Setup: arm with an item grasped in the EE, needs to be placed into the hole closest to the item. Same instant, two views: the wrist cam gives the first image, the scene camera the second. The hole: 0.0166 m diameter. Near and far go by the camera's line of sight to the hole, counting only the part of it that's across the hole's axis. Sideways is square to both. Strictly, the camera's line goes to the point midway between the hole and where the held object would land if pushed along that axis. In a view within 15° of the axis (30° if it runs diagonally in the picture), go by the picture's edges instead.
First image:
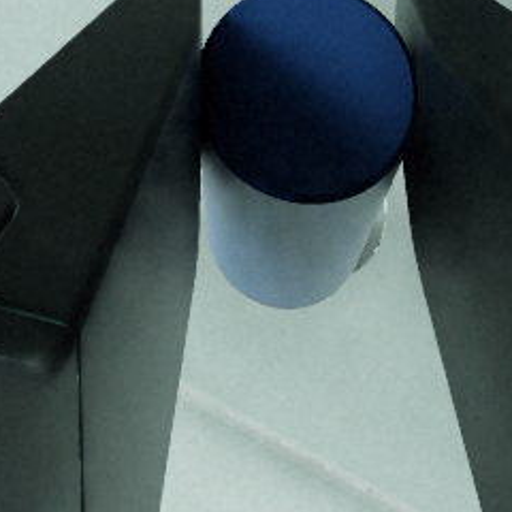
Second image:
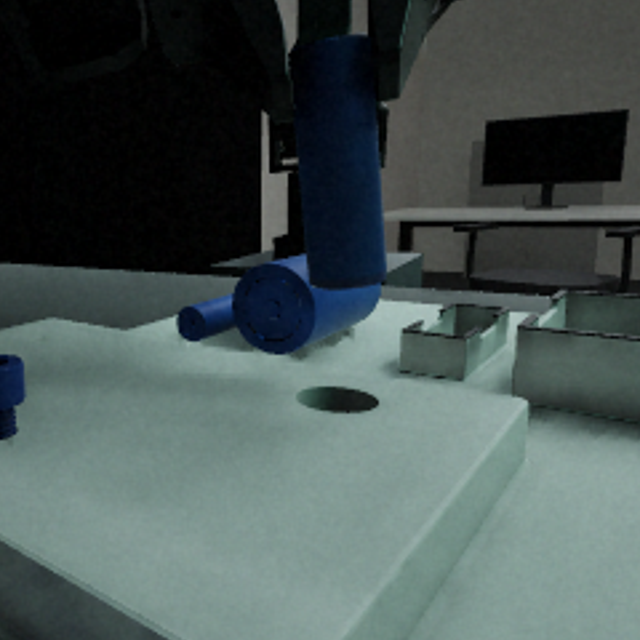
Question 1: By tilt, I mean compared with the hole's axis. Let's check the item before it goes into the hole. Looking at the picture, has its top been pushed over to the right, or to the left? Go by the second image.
Left

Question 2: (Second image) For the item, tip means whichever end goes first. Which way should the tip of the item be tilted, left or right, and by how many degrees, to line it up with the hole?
Left, 5.9 degrees

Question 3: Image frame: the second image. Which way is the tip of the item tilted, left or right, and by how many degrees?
Right, 5.9 degrees

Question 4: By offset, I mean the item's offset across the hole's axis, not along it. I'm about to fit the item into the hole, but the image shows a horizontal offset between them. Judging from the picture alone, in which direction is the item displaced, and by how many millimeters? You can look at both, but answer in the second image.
Right, 1.6 mm.

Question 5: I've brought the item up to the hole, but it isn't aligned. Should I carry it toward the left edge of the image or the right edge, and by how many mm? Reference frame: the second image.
The left edge, 1.6 mm

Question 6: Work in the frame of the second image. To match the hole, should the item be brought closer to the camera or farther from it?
Closer

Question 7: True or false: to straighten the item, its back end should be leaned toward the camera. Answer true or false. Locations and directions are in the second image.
false

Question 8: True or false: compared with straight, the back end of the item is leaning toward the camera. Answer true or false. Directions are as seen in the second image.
true

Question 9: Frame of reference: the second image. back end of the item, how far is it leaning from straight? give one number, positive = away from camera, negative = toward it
-3.5°
